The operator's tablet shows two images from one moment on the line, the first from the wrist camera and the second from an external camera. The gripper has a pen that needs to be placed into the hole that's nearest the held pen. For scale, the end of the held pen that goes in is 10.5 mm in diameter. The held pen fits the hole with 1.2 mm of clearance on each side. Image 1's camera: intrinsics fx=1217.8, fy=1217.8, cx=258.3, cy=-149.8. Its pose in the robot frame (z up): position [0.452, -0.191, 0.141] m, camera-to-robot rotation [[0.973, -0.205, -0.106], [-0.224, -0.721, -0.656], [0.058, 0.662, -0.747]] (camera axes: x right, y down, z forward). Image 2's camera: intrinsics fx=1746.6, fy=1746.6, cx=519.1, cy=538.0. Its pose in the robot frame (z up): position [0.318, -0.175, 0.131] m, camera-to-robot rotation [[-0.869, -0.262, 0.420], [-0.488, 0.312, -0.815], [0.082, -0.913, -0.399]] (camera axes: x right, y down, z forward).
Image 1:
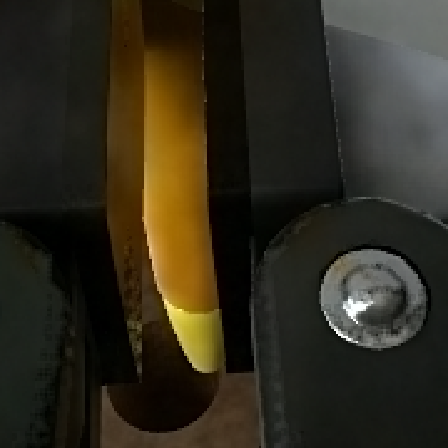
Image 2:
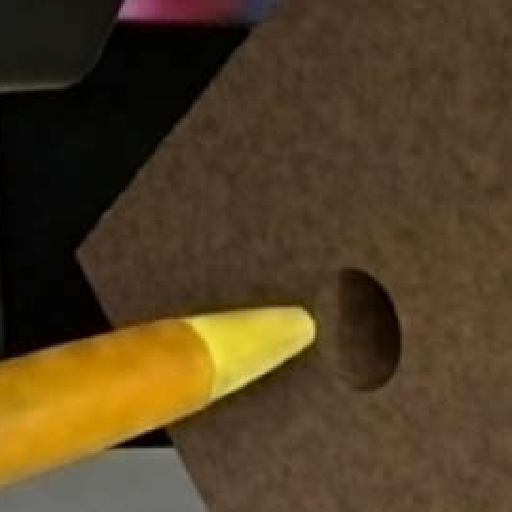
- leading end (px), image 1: (207, 356)
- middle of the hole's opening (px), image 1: (163, 374)
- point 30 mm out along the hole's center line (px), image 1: (137, 229)
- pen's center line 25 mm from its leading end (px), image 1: (196, 217)
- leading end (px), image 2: (302, 326)
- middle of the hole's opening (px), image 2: (356, 330)
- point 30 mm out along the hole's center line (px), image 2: (121, 386)
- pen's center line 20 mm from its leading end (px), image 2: (148, 376)
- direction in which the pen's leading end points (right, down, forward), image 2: [0.66, -0.32, 0.68]
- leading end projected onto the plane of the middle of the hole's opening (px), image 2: (322, 321)
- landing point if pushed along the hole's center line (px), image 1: (209, 367)

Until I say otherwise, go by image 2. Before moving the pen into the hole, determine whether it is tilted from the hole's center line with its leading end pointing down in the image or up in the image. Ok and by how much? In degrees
4.0° up

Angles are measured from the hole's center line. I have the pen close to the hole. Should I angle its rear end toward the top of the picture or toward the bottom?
Top

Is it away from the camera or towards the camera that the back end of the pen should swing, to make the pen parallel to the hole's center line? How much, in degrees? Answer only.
2.5° towards

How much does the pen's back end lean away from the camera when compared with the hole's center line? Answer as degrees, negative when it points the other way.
+2.5

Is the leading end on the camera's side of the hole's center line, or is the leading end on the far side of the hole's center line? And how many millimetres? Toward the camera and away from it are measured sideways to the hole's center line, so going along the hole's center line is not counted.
4.9 mm to the far side

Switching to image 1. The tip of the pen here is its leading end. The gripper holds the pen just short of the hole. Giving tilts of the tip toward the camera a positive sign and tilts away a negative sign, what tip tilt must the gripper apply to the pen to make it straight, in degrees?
-4.5°

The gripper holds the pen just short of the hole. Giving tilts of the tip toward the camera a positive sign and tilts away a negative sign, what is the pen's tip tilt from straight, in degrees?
+4.5°
